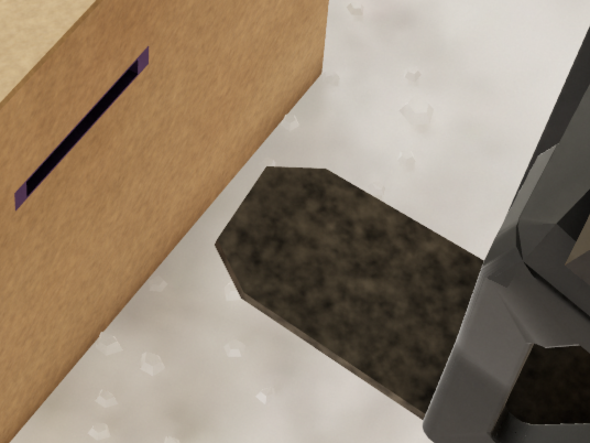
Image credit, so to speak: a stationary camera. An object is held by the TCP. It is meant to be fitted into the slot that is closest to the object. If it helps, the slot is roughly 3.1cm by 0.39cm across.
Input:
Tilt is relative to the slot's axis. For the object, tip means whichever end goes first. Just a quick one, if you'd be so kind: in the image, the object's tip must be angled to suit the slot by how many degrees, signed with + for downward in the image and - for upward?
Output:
+4°
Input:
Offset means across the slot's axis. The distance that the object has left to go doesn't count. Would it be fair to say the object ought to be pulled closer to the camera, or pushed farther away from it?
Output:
pushed
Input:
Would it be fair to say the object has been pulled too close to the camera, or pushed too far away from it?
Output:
pulled
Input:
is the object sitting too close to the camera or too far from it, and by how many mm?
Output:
too close to the camera, 1.3 mm
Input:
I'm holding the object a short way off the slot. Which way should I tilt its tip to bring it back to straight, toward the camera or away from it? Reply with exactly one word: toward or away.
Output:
away
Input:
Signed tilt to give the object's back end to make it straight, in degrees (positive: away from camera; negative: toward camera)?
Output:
-14°
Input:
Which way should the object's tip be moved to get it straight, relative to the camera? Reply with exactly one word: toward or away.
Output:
away
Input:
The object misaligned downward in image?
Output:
No
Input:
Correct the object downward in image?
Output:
Yes
